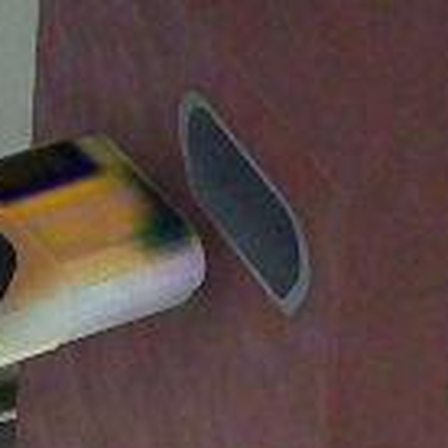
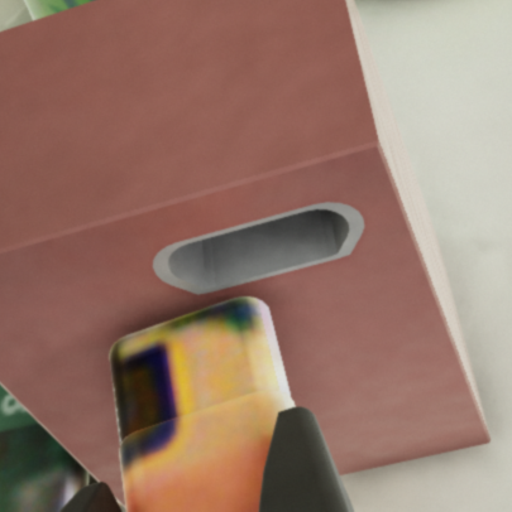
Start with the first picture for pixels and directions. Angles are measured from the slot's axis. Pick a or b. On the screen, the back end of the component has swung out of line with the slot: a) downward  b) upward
a
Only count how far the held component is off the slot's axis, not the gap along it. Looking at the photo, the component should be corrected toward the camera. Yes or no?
Yes
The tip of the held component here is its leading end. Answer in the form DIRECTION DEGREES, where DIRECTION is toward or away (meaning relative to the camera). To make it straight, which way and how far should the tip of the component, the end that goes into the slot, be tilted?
toward 4
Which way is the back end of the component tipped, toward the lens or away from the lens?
Toward the lens
